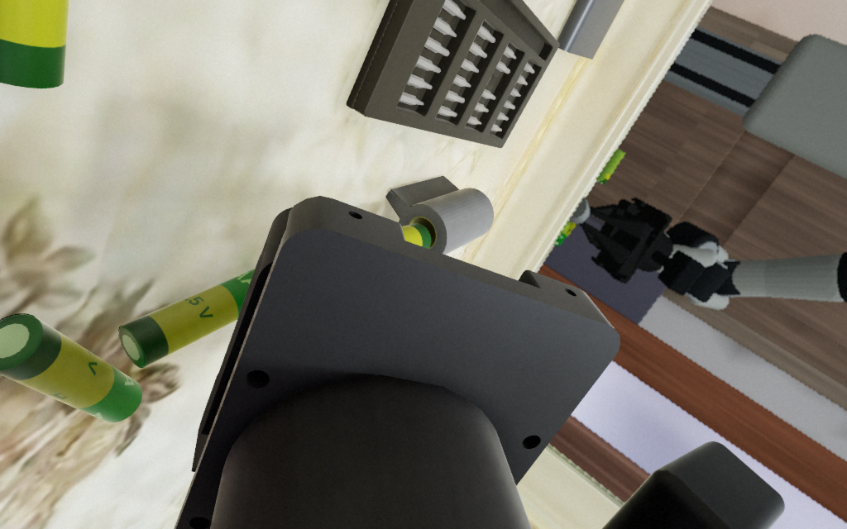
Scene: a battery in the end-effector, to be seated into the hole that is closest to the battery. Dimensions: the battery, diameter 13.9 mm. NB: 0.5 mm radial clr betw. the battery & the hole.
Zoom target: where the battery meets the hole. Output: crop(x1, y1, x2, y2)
crop(370, 180, 470, 280)
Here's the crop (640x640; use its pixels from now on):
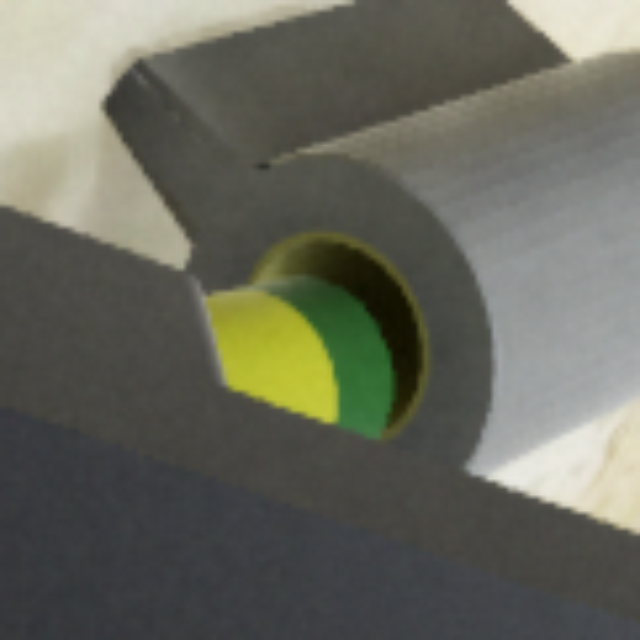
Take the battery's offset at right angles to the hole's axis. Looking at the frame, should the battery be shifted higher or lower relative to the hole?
Higher
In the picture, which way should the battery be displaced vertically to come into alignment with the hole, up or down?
Up
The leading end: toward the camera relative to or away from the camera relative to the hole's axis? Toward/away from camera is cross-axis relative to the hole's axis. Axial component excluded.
Toward
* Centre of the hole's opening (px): (332, 342)
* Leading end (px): (310, 375)
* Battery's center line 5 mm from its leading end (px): (270, 386)
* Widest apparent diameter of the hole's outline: 210 px
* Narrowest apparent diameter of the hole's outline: 170 px
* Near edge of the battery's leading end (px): (388, 342)
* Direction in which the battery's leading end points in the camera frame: [0.54, -0.19, 0.82]
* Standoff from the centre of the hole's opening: 6.5 mm
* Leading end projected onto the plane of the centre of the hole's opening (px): (359, 354)
